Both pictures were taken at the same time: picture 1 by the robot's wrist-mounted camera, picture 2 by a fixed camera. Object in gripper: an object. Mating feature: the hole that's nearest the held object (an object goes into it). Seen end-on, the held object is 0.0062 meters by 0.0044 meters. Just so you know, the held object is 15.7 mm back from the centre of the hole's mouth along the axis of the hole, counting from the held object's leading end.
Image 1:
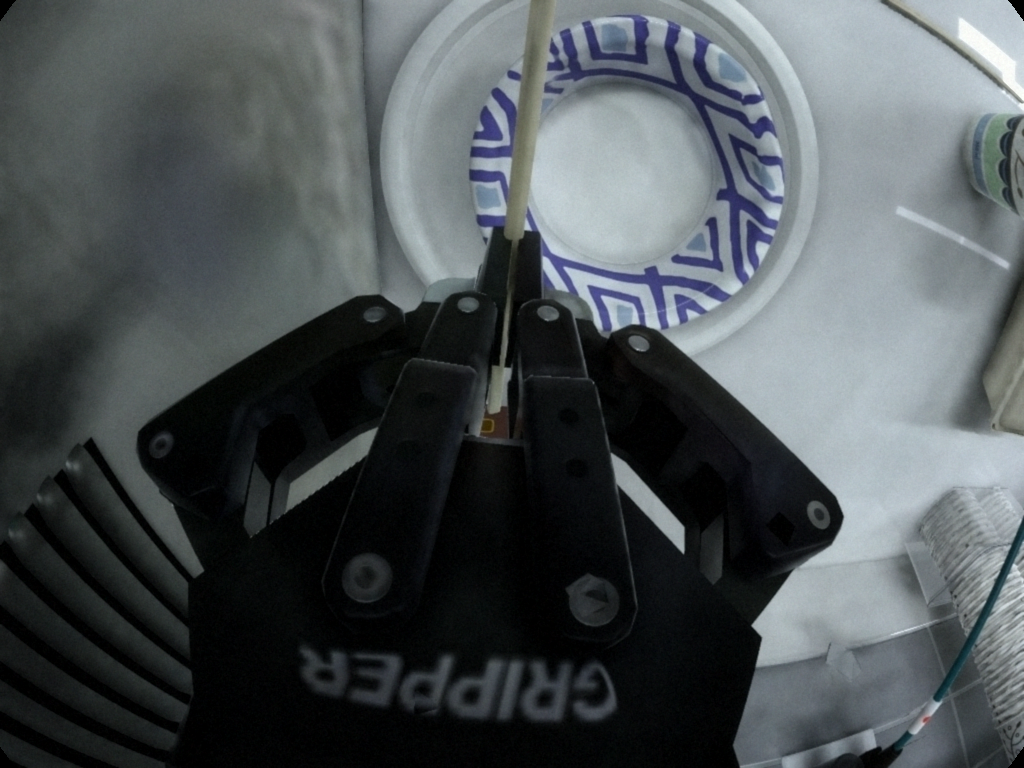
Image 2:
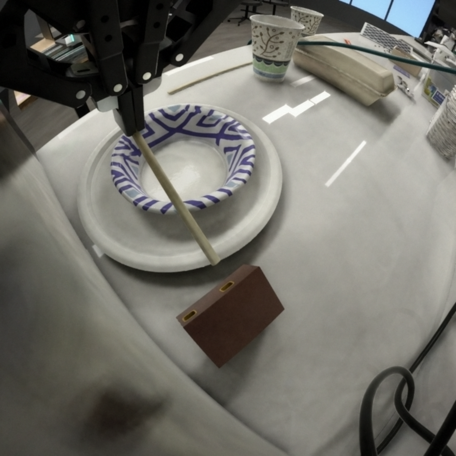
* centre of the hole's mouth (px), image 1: (484, 425)
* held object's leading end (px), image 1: (493, 409)
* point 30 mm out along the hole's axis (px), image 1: (486, 403)
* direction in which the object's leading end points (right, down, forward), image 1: [-0.08, 0.45, 0.89]
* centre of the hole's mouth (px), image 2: (226, 286)
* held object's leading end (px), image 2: (216, 262)
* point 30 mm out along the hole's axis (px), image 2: (201, 247)
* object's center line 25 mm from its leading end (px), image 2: (195, 230)
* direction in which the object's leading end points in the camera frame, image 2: [0.52, 0.84, 0.16]
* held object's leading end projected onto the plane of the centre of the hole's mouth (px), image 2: (229, 282)
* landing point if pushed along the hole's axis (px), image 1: (492, 420)
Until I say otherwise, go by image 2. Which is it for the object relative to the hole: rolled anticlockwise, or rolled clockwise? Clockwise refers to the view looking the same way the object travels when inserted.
anticlockwise
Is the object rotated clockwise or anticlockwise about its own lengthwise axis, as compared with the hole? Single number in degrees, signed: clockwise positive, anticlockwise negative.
-20
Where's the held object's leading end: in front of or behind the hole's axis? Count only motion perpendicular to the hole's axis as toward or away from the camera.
behind
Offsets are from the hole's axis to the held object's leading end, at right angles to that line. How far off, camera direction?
4.0 mm too far from the camera.
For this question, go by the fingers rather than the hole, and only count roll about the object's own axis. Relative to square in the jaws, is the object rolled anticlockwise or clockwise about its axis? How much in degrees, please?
21° anticlockwise
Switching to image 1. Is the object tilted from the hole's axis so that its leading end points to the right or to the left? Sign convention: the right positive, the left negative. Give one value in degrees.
1
